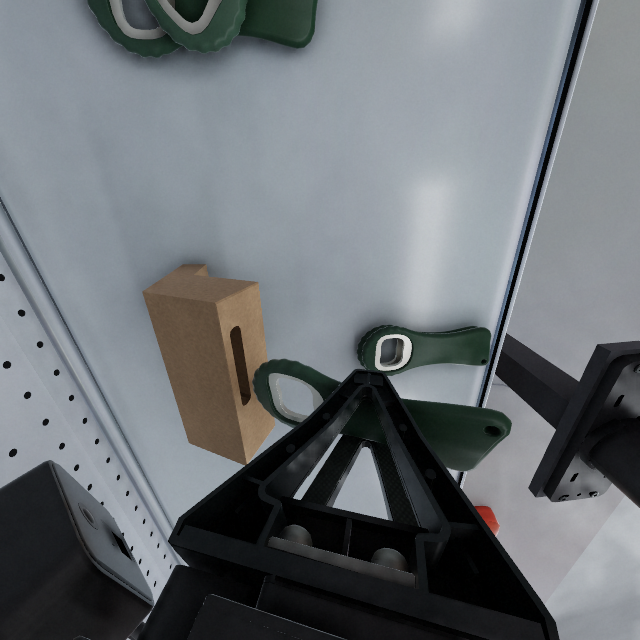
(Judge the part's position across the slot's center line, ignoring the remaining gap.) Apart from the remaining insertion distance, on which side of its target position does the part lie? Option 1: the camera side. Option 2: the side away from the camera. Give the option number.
2

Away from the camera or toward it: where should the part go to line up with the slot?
Toward it

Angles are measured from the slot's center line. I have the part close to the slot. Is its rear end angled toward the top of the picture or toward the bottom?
Top

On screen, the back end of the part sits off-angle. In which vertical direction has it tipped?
Up

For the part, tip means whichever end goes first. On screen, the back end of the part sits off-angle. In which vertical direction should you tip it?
Down

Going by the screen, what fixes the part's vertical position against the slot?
Bring it higher

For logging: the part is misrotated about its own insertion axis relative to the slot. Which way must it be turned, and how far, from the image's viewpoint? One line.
clockwise 8 degrees

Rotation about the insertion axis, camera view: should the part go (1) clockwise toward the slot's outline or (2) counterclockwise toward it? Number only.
1
